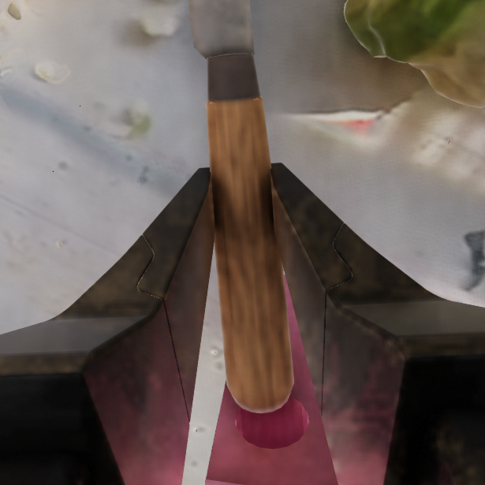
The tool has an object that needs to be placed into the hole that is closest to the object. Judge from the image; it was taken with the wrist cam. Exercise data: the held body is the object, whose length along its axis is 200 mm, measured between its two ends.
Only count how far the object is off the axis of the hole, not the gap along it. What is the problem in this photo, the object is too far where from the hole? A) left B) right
A

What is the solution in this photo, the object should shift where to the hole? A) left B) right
B

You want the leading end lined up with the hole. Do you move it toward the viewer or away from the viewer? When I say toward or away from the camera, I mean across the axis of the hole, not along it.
toward

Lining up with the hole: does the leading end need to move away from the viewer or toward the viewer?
toward

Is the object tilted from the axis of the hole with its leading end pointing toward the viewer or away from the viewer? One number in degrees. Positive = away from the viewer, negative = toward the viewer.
1

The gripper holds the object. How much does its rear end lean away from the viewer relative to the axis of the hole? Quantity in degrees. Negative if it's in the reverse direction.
-1
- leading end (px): (261, 394)
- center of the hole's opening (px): (271, 418)
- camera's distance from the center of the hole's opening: 14.9 cm
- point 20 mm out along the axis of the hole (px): (266, 357)
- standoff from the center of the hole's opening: 3.0 mm
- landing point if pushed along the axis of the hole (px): (262, 403)
